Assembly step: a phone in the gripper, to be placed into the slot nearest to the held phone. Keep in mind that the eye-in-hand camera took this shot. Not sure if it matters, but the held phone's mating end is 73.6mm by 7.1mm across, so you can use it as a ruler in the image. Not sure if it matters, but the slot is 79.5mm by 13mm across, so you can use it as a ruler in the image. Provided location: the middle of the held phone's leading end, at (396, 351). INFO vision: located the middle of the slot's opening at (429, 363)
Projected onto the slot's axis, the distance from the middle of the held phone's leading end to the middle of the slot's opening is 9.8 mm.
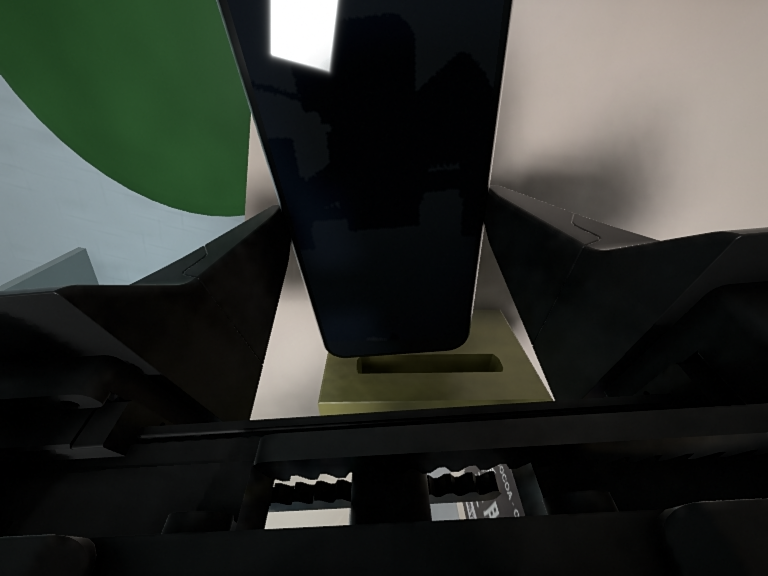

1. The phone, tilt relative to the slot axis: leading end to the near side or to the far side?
Far side

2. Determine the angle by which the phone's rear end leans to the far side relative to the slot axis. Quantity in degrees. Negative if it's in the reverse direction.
-3

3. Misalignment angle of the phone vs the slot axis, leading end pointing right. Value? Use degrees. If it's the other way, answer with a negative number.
5

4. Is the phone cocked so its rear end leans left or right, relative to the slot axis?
Left

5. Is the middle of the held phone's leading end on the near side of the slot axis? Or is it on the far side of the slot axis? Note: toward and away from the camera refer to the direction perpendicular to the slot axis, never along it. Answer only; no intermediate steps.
Near side

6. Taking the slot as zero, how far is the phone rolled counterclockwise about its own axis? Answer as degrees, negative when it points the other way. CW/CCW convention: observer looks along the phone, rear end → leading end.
0
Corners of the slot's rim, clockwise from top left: (357, 355), (496, 353), (505, 371), (355, 373)
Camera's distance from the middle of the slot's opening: 16.2 cm
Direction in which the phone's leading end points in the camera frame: [0.08, 0.80, 0.59]
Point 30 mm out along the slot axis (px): (434, 321)
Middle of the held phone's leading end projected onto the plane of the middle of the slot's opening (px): (396, 363)
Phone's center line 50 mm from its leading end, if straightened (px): (400, 268)
